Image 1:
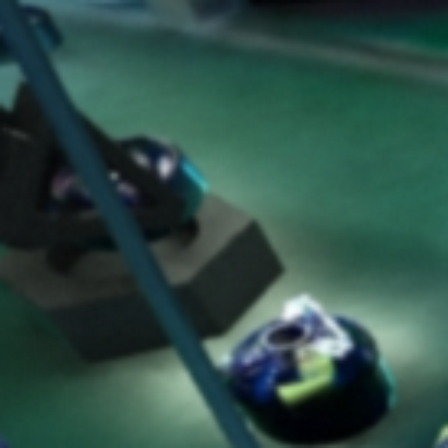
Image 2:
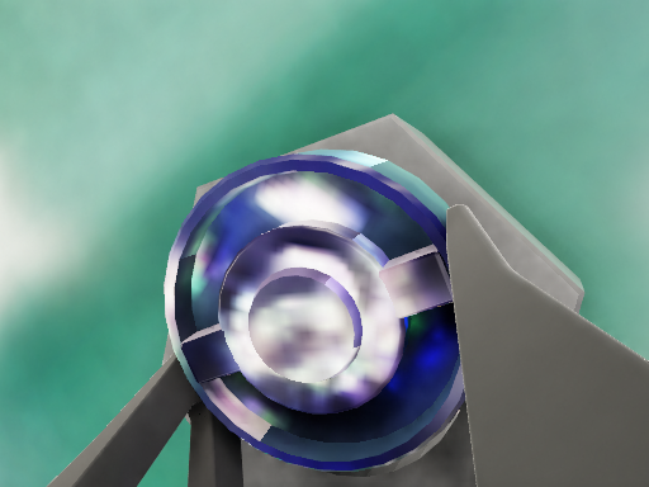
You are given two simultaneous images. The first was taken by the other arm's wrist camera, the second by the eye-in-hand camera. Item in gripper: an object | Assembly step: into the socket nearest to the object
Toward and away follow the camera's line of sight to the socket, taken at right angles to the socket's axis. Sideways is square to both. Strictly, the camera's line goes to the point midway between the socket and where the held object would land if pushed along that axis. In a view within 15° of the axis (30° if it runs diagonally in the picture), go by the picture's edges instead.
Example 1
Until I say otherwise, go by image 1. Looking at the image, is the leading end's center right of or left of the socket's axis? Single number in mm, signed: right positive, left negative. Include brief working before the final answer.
Leading end at (141, 208), socket at (124, 241)
Gap along the axis ≈ 16.2 mm
Pushed straight in, it lands at (161, 237)
Its miss has a component of 34.2 px right
Scale that way ≈ 2.26 px/mm
Offset = 34.2 / 2.26 = 15.1 mm
So: 15.1
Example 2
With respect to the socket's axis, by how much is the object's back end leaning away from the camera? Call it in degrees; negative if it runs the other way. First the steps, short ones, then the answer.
If it were straight, the object would be seen about 66° from end-on
It's seen about 62° from end-on
Its back end leans 66 - 62 = 4° closer to the camera, so its leading end points farther from the camera
So: -4
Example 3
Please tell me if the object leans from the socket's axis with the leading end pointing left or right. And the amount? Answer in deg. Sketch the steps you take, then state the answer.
Leading end at (141, 208)
10 mm back along its center line: (125, 192)
If it were straight, that would be at (129, 190)
The difference has a component of 4.3 px left
At about 2.36 px/mm, that's 4.3 / 2.36 = 1.8 mm
Its back end leans asin(1.8 / 10) = 10° that way, so its leading end points right
So: Right, 10°
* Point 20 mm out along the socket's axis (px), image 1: (99, 206)
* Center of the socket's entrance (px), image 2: (336, 345)
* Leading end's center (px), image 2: (335, 294)
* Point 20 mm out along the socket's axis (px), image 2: (303, 363)
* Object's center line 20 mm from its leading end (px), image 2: (305, 325)
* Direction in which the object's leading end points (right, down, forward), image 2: [0.31, -0.21, 0.93]
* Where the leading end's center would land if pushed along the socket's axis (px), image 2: (359, 286)
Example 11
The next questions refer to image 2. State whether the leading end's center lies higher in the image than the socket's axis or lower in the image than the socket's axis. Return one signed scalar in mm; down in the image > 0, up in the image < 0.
-11.3
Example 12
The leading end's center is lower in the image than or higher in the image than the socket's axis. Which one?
Higher
